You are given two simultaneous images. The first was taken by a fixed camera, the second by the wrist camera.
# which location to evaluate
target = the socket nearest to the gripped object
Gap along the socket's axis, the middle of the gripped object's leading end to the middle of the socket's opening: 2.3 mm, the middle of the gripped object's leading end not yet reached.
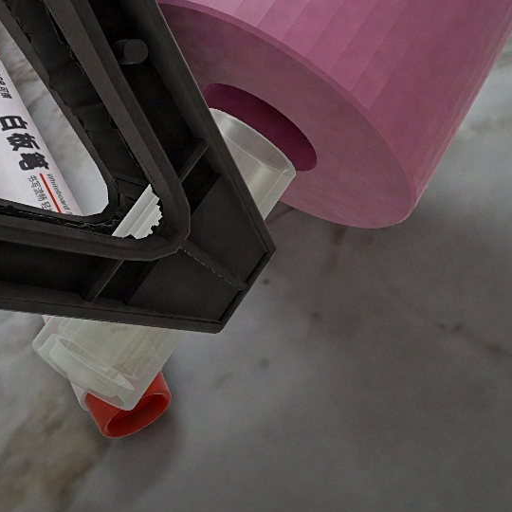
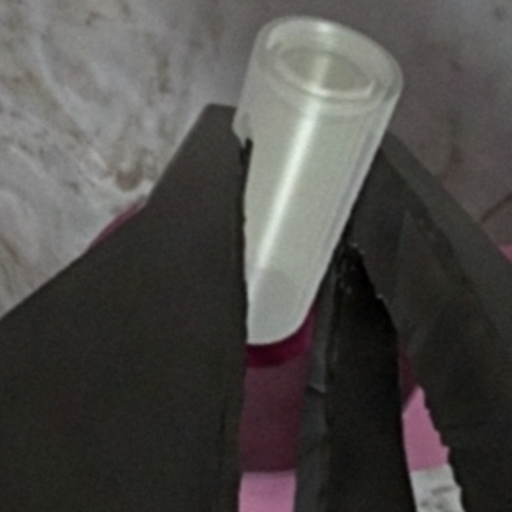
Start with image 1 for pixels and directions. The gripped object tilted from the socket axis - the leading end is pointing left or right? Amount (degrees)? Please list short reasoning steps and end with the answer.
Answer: Leading end at (250, 142)
30 mm back along its center line: (113, 331)
If it were straight, that would be at (117, 335)
The difference has a component of 5.6 px left
At about 8.19 px/mm, that's 5.6 / 8.19 = 0.7 mm
Its back end leans asin(0.7 / 30) = 1° that way, so its leading end points right
So: 1 degree right
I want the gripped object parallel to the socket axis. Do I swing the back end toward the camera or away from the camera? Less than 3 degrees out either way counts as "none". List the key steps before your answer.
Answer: If it were straight, the gripped object would be seen about 70° from end-on
It's seen about 77° from end-on
Its back end leans 77 - 70 = 7° away from the camera, so its leading end points toward the camera
So: Toward
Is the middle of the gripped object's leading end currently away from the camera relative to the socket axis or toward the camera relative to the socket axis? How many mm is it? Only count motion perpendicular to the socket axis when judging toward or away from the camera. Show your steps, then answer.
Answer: Image 1: leading end at (250, 142), socket at (258, 129)
Image 2: leading end at (249, 294), socket at (250, 306)
Let g be the gap along the axis, d the offset away from image 1's camera, and s the offset to the right in image 1
s ≈ 0.2 mm
In image 1 it looks 2.1 mm out along the axis: 0.93 g + 0.36 d = 2.1
In image 2 it looks -0.4 mm across the axis (right is positive): 0.89 d - 0.46 s = -0.4
Solving: g = 2.4 mm, d = -0.3 mm
So: 0.3 mm toward
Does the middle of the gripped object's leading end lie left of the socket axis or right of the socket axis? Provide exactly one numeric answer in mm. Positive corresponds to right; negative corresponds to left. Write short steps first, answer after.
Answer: Leading end at (250, 142), socket at (258, 129)
Gap along the axis ≈ 2.3 mm
Pushed straight in, it lands at (259, 129)
Its miss has a component of 1.2 px right
Scale that way ≈ 7.32 px/mm
Offset = 1.2 / 7.32 = 0.2 mm
So: 0.2
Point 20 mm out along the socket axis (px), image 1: (174, 250)
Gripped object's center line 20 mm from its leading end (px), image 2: (288, 180)
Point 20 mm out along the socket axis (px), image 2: (266, 197)
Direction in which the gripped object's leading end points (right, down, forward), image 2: [-0.15, 0.69, 0.71]
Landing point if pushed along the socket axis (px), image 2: (247, 305)
